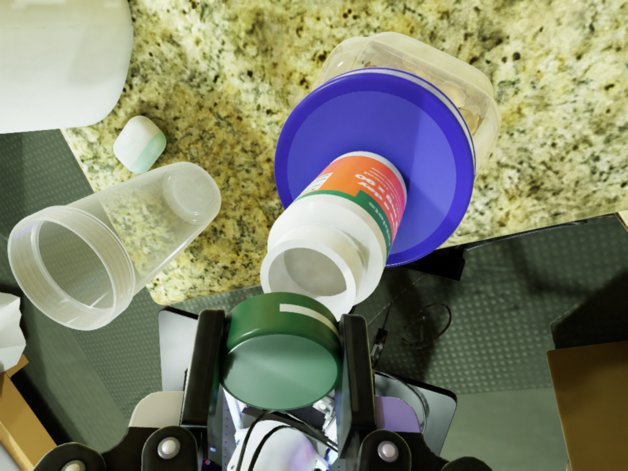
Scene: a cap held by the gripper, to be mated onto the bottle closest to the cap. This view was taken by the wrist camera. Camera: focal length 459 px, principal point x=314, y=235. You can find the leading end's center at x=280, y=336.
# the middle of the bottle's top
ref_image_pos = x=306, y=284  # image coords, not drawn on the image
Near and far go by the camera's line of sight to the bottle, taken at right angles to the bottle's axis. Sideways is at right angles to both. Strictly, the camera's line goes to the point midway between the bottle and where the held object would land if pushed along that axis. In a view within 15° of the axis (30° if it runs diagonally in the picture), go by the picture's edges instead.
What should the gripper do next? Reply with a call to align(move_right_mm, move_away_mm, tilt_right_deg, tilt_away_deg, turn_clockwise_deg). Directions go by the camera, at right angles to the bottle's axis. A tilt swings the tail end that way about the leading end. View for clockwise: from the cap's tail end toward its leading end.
align(-1.6, -2.4, -22, 0, 0)
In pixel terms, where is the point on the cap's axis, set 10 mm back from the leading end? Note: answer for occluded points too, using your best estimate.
x=280, y=360
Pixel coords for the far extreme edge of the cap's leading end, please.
x=259, y=371
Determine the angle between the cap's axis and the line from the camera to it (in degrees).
47
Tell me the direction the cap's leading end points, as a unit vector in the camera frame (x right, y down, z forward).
[-0.05, -0.57, 0.82]
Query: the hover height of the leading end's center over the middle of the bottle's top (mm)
28
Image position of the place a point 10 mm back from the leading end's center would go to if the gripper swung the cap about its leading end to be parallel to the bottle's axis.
x=269, y=355
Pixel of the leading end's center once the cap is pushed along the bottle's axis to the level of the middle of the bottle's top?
x=307, y=291
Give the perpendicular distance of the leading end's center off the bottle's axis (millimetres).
3
